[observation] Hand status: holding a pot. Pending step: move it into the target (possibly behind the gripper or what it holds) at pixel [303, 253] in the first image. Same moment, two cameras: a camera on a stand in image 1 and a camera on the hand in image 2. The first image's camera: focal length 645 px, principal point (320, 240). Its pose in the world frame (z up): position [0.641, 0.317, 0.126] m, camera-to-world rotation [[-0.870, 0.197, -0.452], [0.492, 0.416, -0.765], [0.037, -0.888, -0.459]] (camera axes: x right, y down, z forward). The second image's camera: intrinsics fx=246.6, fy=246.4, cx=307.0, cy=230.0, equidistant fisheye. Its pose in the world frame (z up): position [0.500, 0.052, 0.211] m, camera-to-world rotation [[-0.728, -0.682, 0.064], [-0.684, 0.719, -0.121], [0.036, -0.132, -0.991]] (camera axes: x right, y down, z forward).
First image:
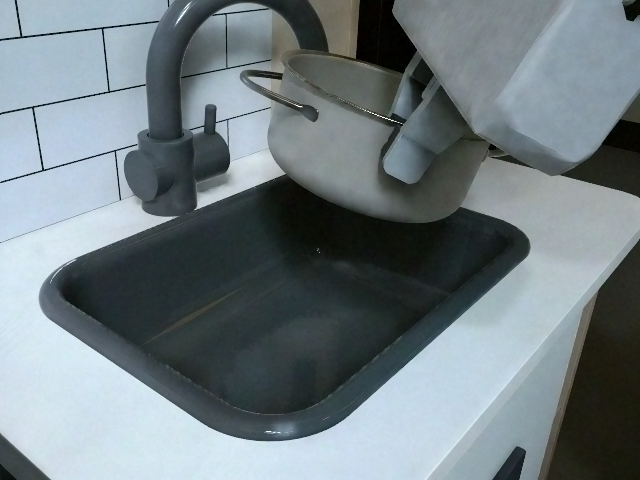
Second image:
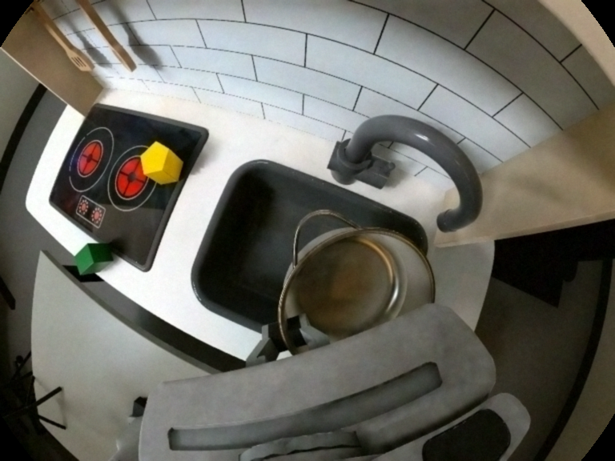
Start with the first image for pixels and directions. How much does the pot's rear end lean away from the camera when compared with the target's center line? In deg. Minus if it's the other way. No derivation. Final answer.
+1
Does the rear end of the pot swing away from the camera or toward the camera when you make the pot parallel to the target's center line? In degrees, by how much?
Toward, 1°
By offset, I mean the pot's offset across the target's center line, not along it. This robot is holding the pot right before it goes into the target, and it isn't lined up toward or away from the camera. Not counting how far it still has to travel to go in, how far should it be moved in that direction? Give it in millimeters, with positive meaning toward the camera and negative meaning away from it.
+19.8 mm
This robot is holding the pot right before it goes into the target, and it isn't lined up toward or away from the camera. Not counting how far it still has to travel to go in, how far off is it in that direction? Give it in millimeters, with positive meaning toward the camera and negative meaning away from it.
-19.8 mm
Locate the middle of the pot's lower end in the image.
(359, 181)
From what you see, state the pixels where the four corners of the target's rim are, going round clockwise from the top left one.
(30, 278), (315, 163), (528, 232), (278, 439)
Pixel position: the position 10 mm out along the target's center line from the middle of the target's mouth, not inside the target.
(304, 237)
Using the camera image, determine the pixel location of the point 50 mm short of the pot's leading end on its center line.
(390, 95)
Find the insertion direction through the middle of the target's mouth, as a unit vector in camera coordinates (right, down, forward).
[-0.04, 0.89, 0.46]
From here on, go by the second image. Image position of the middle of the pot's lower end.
(345, 287)
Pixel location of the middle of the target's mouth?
(313, 263)
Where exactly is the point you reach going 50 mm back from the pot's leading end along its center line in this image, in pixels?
(363, 311)
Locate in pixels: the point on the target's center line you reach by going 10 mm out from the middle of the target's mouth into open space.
(313, 263)
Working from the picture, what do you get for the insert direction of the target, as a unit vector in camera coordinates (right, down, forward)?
[-0.04, 0.13, 0.99]
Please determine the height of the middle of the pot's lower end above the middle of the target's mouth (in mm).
36.3 mm
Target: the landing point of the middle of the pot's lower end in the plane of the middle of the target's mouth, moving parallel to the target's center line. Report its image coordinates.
(338, 284)
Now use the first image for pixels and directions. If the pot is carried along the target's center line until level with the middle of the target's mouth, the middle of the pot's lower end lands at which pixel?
(355, 239)
